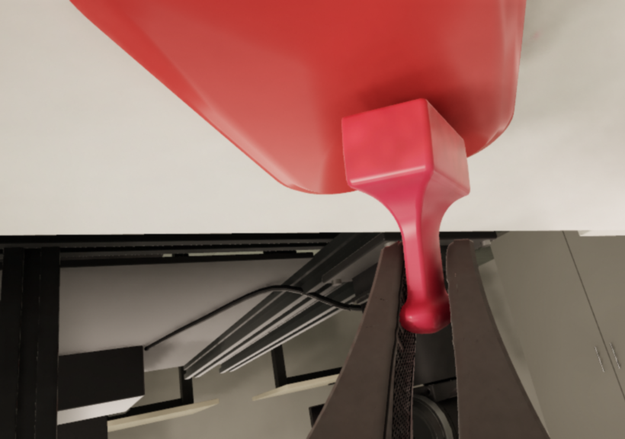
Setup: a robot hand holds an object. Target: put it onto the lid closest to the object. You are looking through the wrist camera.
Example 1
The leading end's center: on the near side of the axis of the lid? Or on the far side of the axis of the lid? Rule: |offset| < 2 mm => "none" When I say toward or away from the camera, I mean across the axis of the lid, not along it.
Far side
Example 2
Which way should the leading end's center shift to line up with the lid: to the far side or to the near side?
Near side
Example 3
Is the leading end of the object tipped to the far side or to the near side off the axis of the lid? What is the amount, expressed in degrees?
Near side, 12°
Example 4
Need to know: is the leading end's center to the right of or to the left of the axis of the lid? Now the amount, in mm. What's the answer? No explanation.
Right, 8.3 mm
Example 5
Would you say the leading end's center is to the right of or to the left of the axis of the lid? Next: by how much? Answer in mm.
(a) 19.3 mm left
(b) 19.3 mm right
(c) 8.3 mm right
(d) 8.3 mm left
c
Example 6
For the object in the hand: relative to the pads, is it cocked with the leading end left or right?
Left
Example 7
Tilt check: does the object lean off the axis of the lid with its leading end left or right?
Right
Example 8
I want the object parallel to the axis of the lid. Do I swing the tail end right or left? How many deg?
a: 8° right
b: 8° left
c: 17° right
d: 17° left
a
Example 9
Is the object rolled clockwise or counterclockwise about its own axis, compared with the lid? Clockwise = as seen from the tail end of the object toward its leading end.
Counterclockwise
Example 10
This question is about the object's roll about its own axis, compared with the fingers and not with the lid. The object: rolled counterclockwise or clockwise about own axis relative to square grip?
Counterclockwise
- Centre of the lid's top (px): (366, 91)
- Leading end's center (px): (409, 129)
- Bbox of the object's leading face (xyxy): [338, 95, 465, 152]
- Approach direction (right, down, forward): [-0.22, -0.92, 0.33]
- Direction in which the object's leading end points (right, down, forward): [-0.10, -0.99, 0.12]
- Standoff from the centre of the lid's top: 6.3 mm
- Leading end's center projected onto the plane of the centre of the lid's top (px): (404, 109)
